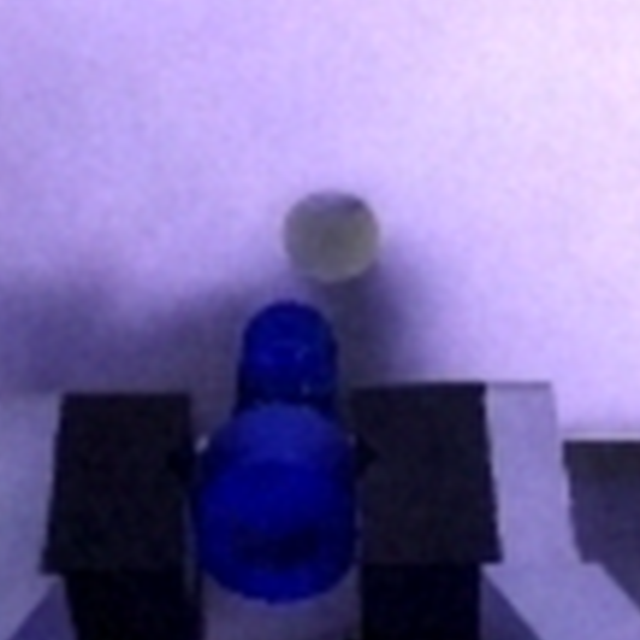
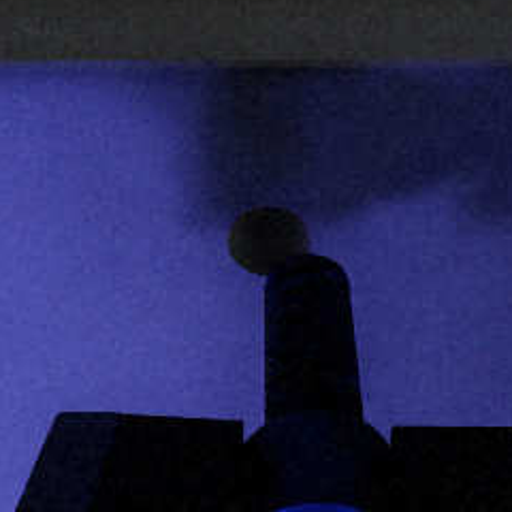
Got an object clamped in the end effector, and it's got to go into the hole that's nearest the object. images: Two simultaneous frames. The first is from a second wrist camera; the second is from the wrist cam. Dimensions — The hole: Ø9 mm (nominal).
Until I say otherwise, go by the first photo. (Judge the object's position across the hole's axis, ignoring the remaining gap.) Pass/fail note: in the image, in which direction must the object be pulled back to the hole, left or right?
Right
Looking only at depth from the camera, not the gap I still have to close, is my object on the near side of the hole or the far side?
It's on the far side.
